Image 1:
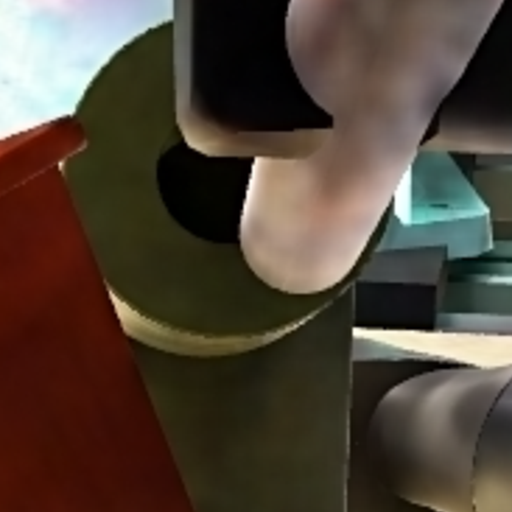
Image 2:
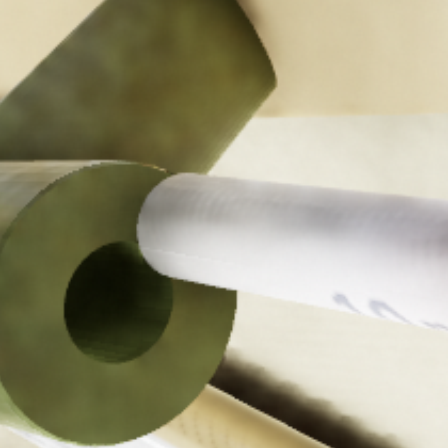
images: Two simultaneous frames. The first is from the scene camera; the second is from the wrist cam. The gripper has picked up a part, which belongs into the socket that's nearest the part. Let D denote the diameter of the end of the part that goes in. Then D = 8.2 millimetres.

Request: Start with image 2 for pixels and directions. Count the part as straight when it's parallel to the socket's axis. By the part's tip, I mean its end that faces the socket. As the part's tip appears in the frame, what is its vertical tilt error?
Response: Tip tilted up
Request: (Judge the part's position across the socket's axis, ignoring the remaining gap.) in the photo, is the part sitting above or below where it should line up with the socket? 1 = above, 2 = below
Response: 1
